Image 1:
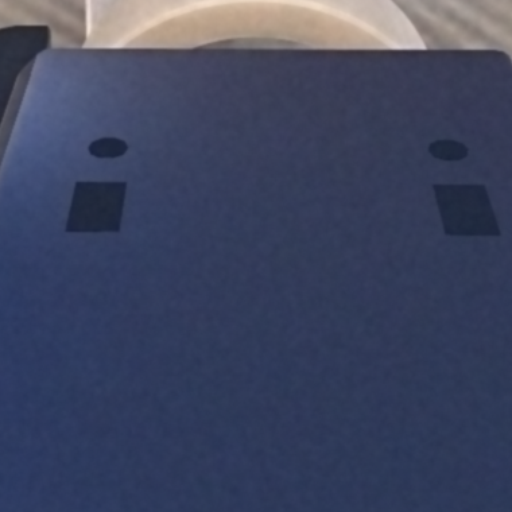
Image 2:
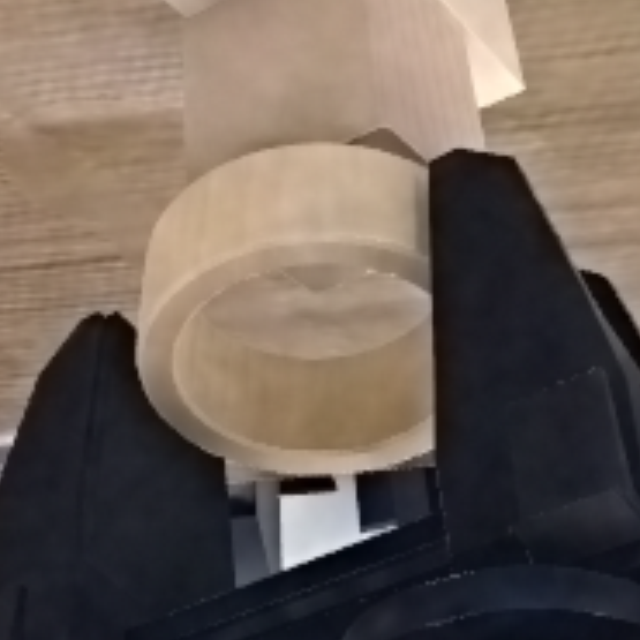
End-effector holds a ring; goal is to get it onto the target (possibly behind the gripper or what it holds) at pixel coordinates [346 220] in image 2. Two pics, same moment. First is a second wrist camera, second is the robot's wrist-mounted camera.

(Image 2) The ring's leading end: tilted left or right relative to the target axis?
right
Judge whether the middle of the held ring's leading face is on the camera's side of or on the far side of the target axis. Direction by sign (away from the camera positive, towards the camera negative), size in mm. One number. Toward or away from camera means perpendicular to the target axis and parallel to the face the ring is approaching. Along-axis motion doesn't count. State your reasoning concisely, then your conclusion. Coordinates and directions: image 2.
Leading end at x=316, y=271, target at x=346, y=220
Gap along the axis ≈ 7.1 mm
Pushed straight on, it lands at x=311, y=220
Its miss has a component of 3.2 px towards the camera
Scale that way ≈ 4.19 px/mm
Offset = 3.2 / 4.19 = 0.8 mm
Final answer: -0.8
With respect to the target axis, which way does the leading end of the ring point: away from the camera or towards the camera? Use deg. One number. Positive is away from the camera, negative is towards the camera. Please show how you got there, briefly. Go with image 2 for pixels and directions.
If it were straight, the ring would be seen about 61° from end-on
It's seen about 47° from end-on
Its back end leans 61 - 47 = 14° towards the camera, so its leading end points away from the camera
Final answer: +14
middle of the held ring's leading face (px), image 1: x=251, y=125
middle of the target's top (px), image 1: x=217, y=89
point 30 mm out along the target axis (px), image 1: x=238, y=147
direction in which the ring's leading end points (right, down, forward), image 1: [0.03, -0.42, 0.91]
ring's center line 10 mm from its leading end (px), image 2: x=318, y=335
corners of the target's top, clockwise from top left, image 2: x=182, y=212, x=387, y=124, x=504, y=226, x=313, y=299
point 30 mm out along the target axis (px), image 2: x=373, y=453
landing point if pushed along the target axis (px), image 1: x=246, y=112
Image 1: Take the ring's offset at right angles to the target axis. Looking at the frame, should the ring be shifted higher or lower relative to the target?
Higher
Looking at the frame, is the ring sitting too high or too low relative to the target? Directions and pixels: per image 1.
Too low
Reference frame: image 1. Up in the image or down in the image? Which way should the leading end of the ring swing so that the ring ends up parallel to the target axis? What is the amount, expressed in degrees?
14° down
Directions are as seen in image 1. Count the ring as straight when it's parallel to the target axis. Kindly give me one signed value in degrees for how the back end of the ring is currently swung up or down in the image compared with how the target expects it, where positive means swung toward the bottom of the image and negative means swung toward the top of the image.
+14°
